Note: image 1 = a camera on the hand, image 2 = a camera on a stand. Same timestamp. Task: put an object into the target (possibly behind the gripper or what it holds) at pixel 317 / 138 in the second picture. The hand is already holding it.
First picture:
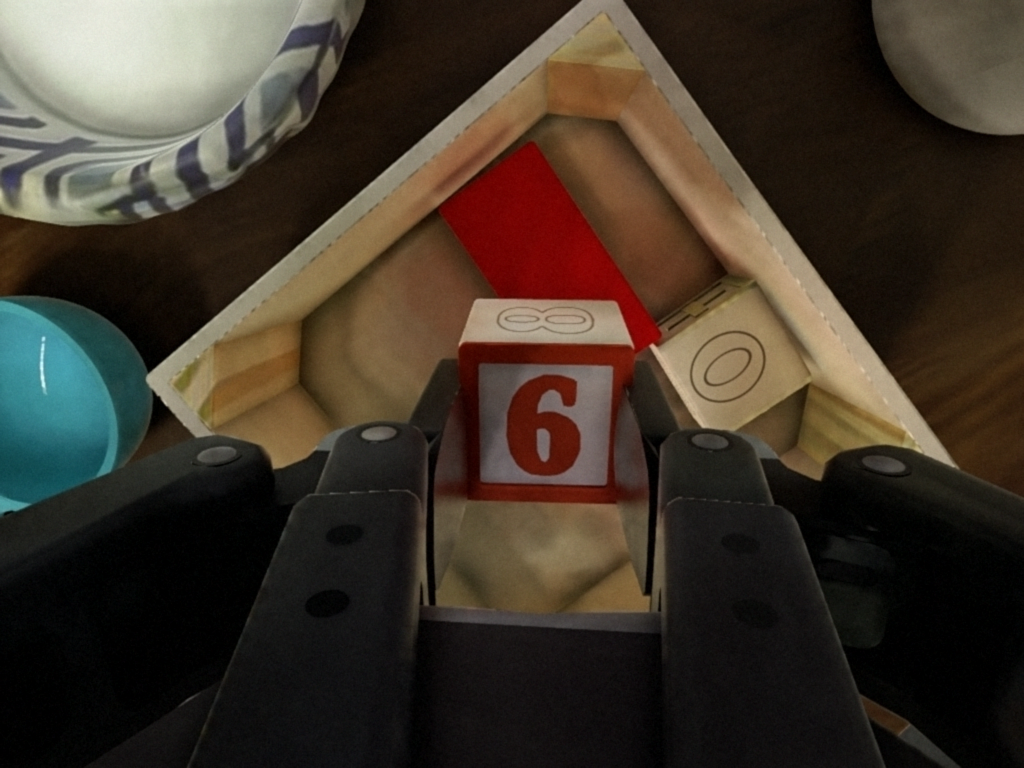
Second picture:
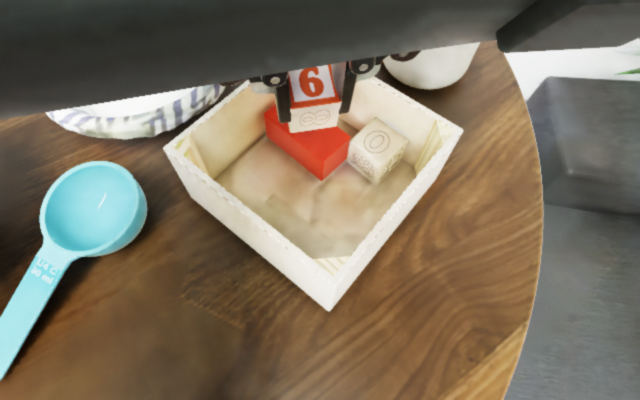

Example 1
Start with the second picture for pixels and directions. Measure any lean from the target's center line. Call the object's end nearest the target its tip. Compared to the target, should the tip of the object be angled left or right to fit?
Right.
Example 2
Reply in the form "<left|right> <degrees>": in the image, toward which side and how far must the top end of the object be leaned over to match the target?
left 2
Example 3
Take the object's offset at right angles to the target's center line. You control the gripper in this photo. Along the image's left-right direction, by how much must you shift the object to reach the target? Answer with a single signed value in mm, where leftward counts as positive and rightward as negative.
-5.0 mm
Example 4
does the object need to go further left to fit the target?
no
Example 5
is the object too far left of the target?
yes
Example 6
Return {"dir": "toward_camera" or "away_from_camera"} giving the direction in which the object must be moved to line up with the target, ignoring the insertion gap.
{"dir": "toward_camera"}
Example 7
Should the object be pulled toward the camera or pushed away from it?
pulled
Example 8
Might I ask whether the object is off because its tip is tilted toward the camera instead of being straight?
No
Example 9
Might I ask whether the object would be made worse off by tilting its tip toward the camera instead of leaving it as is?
No
